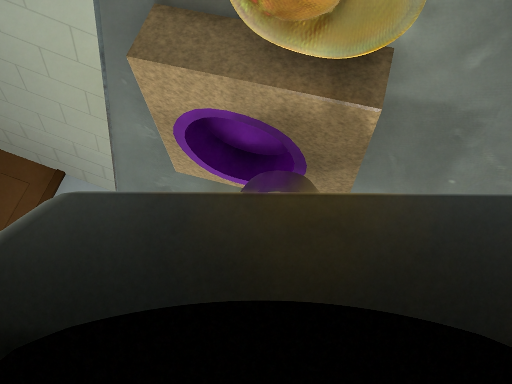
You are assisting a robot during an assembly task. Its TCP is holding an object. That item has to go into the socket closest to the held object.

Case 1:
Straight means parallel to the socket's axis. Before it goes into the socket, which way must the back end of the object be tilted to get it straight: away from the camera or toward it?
The back end must be tilted 22° away from the camera.
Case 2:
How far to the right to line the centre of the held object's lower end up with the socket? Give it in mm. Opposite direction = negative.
-22
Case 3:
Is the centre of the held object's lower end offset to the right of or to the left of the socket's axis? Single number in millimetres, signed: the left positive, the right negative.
-22
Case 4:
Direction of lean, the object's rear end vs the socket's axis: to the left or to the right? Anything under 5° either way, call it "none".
right
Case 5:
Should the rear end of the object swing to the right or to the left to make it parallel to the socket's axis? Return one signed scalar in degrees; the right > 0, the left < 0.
-11
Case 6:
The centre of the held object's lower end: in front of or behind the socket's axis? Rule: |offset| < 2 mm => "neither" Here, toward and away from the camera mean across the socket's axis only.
in front
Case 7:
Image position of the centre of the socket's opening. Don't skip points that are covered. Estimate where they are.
(238, 153)
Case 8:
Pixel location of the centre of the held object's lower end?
(278, 197)
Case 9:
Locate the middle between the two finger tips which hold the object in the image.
(280, 219)
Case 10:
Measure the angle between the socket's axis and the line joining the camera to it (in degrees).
62°
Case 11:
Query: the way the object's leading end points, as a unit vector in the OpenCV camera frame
[0.03, -0.71, 0.70]
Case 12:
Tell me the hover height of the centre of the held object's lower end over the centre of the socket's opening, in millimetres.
15 mm
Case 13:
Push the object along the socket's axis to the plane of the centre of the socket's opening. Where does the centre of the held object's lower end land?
(288, 165)
